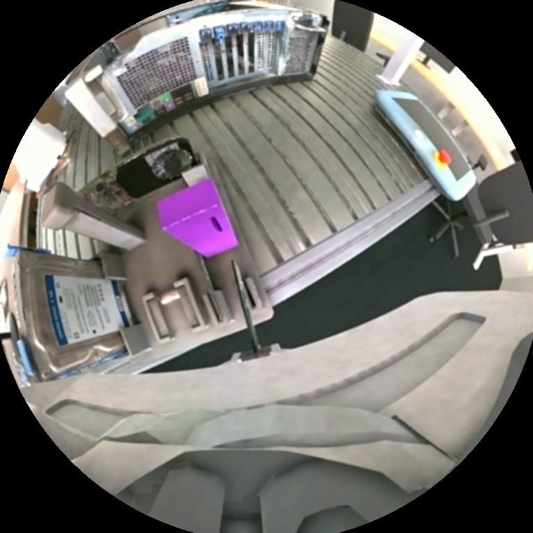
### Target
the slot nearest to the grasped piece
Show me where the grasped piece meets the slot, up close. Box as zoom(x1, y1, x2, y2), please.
zoom(140, 200, 340, 400)
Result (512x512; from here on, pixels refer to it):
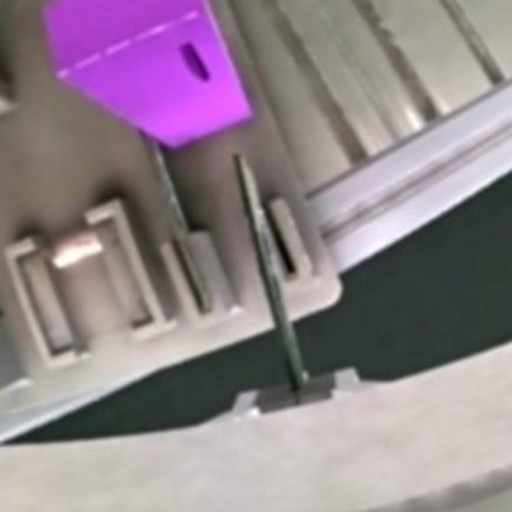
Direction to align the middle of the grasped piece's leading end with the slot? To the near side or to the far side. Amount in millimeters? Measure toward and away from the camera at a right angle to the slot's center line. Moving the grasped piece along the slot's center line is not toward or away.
3.2 mm to the near side
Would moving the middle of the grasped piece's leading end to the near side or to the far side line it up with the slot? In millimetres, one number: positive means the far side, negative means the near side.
-3.2
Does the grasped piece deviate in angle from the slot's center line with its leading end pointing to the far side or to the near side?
far side
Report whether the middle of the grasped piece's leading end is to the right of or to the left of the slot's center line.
right
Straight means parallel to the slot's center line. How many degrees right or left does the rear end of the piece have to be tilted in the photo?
8° right.
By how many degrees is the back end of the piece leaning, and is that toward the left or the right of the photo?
8°, toward the left.
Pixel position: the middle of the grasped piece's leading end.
(243, 163)
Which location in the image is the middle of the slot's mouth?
(195, 65)
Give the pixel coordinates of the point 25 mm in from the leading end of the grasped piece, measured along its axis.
(264, 253)
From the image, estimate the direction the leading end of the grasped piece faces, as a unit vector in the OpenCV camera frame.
[-0.25, -0.96, 0.13]
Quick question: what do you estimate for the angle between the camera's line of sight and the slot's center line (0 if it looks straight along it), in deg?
68
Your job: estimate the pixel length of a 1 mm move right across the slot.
3.6
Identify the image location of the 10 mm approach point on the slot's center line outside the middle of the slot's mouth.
(207, 96)
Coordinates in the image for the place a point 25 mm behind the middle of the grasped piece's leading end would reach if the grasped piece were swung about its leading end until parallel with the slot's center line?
(277, 249)
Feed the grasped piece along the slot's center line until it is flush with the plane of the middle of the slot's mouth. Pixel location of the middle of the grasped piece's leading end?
(206, 65)
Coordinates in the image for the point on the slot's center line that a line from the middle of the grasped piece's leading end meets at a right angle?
(233, 165)
